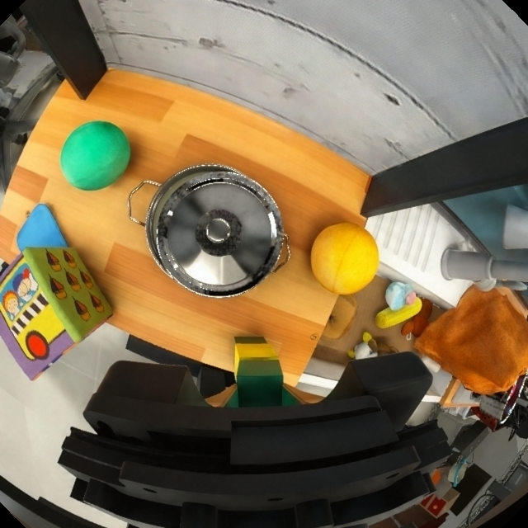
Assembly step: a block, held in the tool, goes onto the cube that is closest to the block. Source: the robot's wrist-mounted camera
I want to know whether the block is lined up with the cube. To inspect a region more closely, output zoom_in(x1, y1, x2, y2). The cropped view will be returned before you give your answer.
zoom_in(210, 330, 310, 430)
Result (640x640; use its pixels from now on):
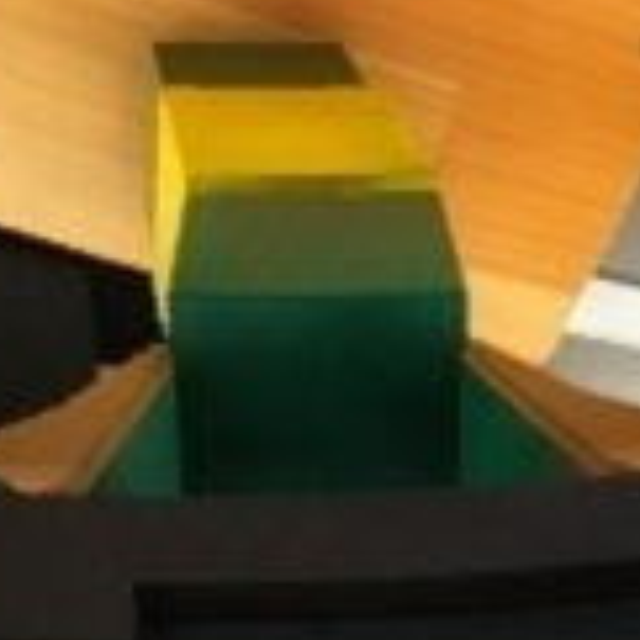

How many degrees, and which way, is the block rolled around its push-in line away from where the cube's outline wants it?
3.3° counterclockwise.

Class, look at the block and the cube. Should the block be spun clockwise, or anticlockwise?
clockwise

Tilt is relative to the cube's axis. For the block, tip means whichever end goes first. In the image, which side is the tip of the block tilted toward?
Right

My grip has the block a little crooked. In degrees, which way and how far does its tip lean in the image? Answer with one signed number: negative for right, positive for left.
-7.5°

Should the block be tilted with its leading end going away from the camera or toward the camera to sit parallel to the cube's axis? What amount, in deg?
toward, 7.5 deg

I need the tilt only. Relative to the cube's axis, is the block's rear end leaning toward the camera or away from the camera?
toward

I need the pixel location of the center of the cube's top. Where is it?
(306, 287)

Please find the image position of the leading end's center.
(313, 303)

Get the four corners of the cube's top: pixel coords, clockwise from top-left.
(183, 176), (440, 172), (418, 385), (175, 394)

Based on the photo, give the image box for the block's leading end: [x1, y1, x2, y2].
[183, 187, 442, 410]

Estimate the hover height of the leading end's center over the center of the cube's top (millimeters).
4.3 mm

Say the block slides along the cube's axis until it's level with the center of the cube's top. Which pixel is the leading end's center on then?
(306, 286)

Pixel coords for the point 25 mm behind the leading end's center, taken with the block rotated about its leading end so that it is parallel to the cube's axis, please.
(358, 420)
